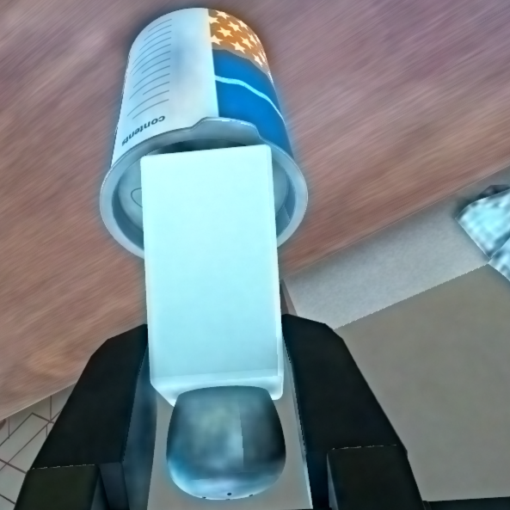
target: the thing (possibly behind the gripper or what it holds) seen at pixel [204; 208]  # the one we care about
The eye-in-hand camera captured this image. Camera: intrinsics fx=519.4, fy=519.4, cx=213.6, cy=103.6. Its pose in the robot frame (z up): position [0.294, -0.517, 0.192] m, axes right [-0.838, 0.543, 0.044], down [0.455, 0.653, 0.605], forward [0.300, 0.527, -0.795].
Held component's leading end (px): (211,181)
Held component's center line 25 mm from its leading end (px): (215,265)
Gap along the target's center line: 5.2 mm
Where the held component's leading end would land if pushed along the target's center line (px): (210,169)
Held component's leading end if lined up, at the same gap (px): (205,221)
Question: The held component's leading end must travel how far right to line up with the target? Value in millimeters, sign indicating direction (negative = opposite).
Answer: -2.5
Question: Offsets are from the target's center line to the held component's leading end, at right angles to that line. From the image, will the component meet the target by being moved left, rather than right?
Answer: Yes
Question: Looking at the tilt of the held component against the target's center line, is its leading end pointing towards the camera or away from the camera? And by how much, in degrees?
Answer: 14° towards
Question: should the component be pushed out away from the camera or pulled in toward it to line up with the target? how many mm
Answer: pushed out away from the camera, 17.4 mm
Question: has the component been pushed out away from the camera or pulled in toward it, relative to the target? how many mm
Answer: pulled in toward the camera, 17.4 mm
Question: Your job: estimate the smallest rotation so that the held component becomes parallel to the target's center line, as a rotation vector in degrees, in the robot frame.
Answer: [12, -7, 0]
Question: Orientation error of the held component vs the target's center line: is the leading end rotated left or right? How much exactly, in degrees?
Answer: 0°
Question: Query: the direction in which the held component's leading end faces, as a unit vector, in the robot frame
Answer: [-0.13, -0.21, -0.97]
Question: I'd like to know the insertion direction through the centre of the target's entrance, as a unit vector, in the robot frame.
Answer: [0.00, 0.00, -1.00]
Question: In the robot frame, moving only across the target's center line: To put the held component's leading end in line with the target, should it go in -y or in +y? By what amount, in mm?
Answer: 13.5 mm +y
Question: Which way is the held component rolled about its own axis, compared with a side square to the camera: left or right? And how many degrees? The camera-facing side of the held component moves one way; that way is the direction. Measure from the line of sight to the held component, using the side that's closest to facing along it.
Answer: 4° left
